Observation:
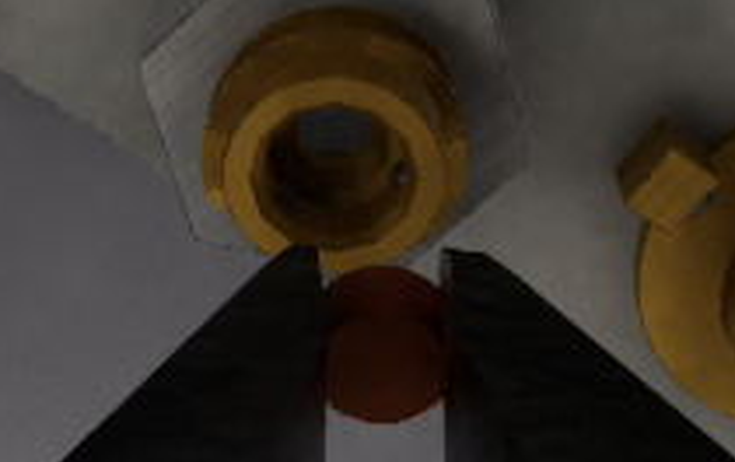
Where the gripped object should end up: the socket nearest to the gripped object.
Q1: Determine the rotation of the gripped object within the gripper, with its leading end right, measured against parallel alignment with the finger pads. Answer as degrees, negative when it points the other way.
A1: 0

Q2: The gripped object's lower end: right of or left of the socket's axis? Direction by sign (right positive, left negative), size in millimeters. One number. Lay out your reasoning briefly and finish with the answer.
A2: Leading end at (380, 321), socket at (334, 178)
Gap along the axis ≈ 14.5 mm
Pushed straight in, it lands at (378, 232)
Its miss has a component of 43.8 px right
Scale that way ≈ 11.26 px/mm
Offset = 43.8 / 11.26 = 3.9 mm
Answer: 3.9

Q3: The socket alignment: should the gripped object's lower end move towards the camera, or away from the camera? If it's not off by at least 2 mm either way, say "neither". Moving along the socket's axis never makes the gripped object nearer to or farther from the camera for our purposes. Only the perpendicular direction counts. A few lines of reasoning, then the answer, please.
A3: Leading end at (380, 321), socket at (334, 178)
Gap along the axis ≈ 14.5 mm
Pushed straight in, it lands at (378, 232)
Its miss has a component of 53.9 px away from the camera
Scale that way ≈ 9.94 px/mm
Offset = 53.9 / 9.94 = 5.4 mm
Answer: towards

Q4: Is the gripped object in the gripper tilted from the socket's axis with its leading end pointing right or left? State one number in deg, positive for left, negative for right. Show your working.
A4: Leading end at (380, 321)
10 mm back along its center line: (384, 392)
If it were straight, that would be at (383, 394)
The difference has a component of 1.2 px right
At about 13.19 px/mm, that's 1.2 / 13.19 = 0.1 mm
Its back end leans asin(0.1 / 10) = 1° that way, so its leading end points left
Answer: 1

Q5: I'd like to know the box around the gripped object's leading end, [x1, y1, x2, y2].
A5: [307, 256, 454, 384]

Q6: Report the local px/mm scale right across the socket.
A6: 11.3

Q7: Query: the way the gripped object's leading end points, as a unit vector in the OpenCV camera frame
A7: [0.01, -0.35, 0.94]

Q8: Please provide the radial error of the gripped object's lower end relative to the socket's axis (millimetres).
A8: 6.7
